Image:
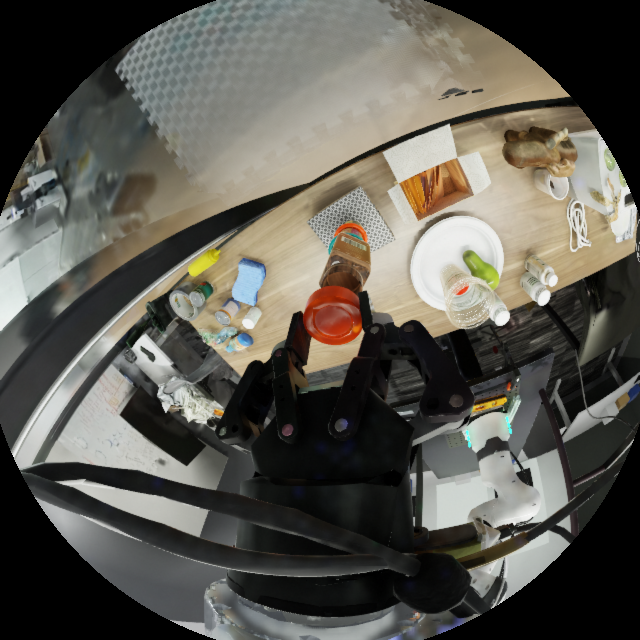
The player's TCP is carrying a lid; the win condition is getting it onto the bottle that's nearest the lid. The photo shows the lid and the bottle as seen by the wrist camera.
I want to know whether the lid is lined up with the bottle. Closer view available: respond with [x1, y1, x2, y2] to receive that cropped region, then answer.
[290, 240, 400, 350]
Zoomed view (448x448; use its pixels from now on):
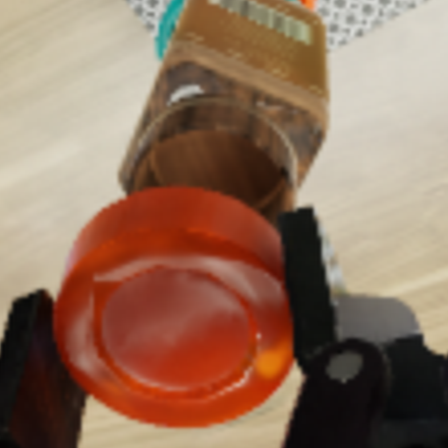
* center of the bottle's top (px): (211, 199)
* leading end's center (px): (181, 291)
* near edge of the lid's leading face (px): (201, 186)
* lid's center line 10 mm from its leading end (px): (177, 320)
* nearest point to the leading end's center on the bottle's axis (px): (193, 292)
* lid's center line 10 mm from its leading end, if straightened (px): (174, 322)
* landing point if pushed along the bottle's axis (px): (201, 198)

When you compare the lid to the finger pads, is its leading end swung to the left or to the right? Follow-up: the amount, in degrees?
0°

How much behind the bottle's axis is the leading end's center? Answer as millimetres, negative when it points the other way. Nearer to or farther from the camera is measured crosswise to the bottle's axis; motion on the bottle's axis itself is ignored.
0.3

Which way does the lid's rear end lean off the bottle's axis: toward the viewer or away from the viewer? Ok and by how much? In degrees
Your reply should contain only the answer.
3° toward

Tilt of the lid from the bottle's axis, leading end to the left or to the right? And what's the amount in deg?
3° left
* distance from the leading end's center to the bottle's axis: 2.2 mm
